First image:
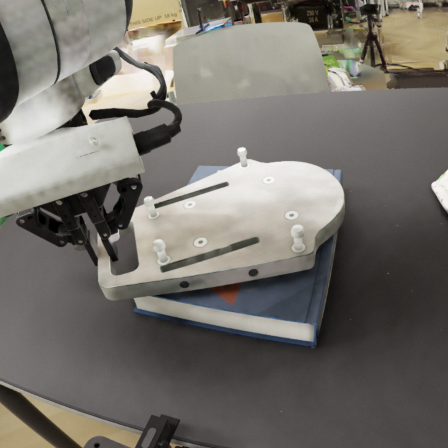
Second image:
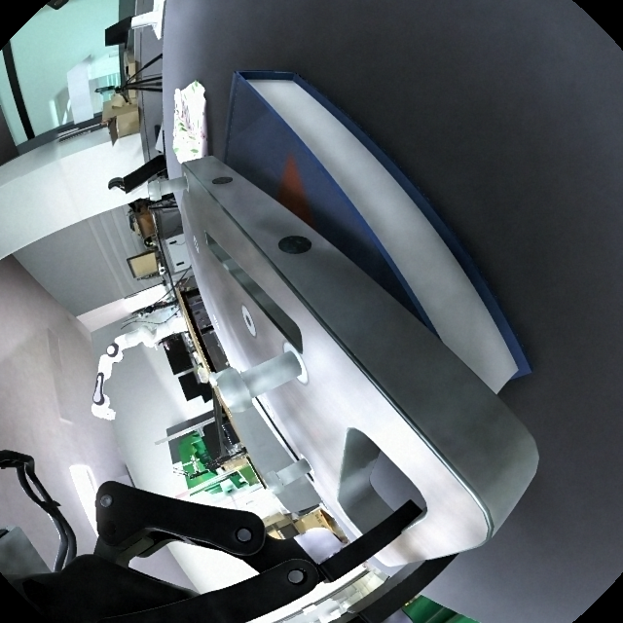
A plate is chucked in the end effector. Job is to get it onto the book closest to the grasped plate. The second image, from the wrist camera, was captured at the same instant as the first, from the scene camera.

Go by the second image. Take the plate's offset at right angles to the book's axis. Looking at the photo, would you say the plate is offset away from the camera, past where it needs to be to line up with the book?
No
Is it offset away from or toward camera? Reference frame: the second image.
Toward
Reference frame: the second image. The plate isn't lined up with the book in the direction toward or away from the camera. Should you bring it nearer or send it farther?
Farther
